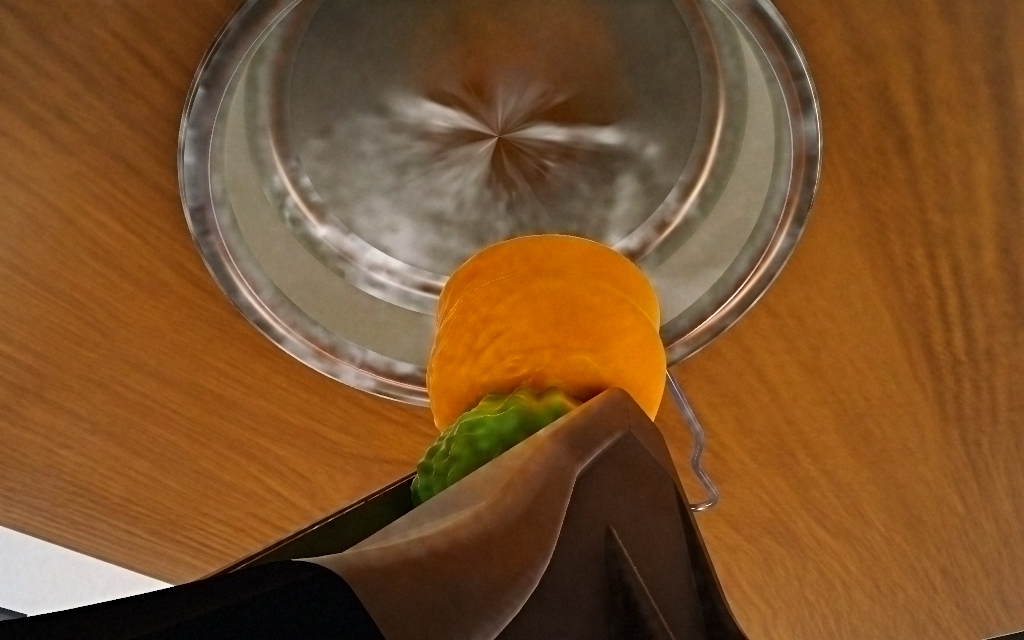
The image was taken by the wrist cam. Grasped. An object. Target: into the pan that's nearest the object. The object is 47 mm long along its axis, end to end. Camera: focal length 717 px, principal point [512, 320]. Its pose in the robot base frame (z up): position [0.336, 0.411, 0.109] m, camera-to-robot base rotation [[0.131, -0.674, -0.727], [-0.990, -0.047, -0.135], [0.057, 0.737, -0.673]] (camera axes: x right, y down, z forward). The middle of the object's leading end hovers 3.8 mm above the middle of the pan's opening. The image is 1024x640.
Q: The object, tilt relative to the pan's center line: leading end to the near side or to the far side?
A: Far side
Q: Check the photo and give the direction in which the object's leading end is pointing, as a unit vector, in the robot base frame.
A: [-0.08, -0.10, -0.99]
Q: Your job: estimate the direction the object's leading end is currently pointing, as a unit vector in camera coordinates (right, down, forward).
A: [0.03, -0.68, 0.74]
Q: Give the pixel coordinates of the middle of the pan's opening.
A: [506, 235]
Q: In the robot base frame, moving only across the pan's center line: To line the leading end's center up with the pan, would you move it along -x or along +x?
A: +x
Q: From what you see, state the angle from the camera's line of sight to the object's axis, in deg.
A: 43°
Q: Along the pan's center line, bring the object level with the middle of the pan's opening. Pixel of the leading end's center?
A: [544, 305]
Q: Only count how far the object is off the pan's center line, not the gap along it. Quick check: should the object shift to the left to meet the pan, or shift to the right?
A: It should shift to the left.
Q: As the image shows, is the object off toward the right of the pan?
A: Yes
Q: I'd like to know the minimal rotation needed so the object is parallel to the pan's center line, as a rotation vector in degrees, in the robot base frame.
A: [6, -4, 0]
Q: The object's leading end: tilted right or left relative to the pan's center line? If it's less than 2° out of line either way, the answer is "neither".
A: Right
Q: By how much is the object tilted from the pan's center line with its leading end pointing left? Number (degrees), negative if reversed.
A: -5
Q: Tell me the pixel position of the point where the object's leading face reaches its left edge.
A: [436, 326]
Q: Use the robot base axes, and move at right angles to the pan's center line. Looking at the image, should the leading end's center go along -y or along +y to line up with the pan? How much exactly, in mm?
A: +y, 8.6 mm
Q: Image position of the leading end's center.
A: [546, 321]
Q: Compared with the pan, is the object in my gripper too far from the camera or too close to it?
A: It's too far from the camera.
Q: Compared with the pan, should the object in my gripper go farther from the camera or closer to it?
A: It should go closer to the camera.
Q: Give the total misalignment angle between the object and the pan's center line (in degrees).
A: 7°
